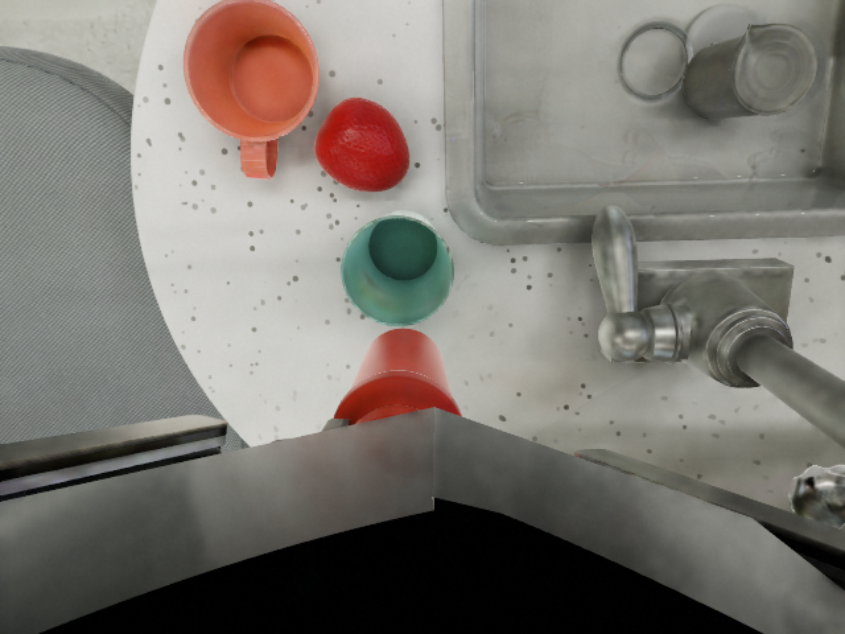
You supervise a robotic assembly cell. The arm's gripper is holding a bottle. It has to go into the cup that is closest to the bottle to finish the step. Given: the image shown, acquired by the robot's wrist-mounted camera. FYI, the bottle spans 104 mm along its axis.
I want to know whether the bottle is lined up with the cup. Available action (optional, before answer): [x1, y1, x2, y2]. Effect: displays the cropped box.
[170, 110, 540, 480]
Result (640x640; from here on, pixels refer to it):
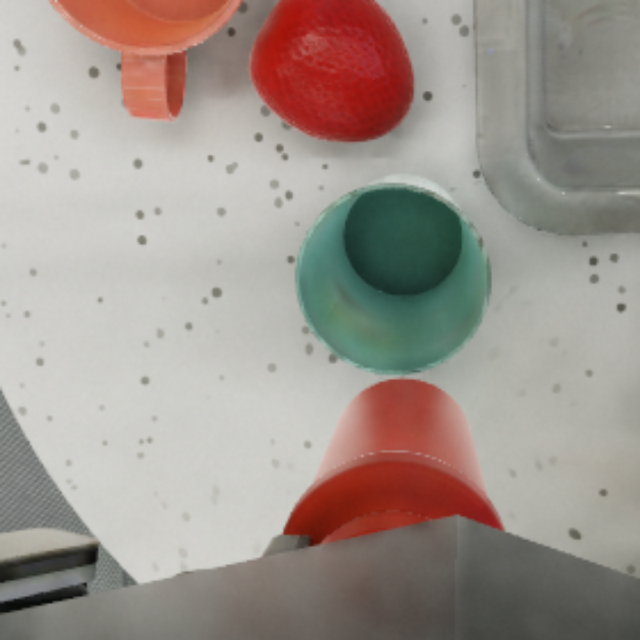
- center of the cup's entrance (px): [393, 282]
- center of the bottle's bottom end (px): [403, 444]
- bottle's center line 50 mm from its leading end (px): [397, 522]
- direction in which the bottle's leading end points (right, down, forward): [-0.01, -0.20, 0.98]
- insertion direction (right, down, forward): [0.01, -0.28, 0.96]
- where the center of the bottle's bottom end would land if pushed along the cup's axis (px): [407, 400]

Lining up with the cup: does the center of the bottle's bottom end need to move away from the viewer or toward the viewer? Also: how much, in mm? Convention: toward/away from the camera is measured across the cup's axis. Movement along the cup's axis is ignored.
toward, 29.7 mm

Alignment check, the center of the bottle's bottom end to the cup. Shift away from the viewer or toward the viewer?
toward

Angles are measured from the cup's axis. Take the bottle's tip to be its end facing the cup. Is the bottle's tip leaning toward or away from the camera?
It's leaning away from the camera.

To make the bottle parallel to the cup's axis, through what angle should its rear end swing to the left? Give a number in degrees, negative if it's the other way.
0

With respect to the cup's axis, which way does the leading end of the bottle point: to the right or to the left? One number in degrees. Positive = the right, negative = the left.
0
